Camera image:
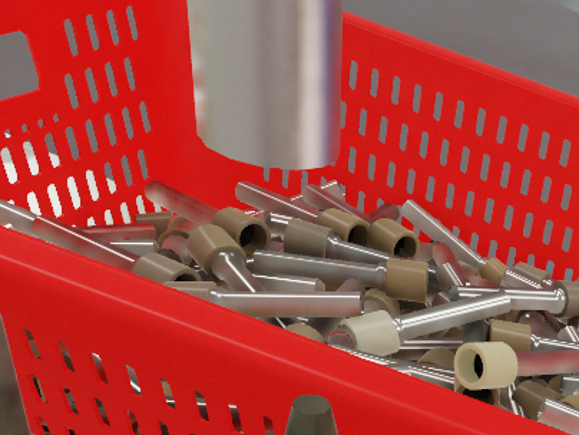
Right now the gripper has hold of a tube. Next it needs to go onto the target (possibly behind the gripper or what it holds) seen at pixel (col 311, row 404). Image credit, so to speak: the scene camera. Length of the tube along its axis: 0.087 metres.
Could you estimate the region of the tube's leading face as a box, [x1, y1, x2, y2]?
[199, 116, 339, 169]
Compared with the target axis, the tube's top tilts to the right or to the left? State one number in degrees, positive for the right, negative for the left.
0.1
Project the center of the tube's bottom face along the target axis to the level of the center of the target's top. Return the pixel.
(278, 394)
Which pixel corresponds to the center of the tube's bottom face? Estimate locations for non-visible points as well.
(271, 142)
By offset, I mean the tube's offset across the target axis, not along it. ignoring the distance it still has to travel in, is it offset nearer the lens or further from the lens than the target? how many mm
further from the lens, 1.7 mm
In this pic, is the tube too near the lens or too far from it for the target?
Too far
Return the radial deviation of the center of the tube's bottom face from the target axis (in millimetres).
3.8
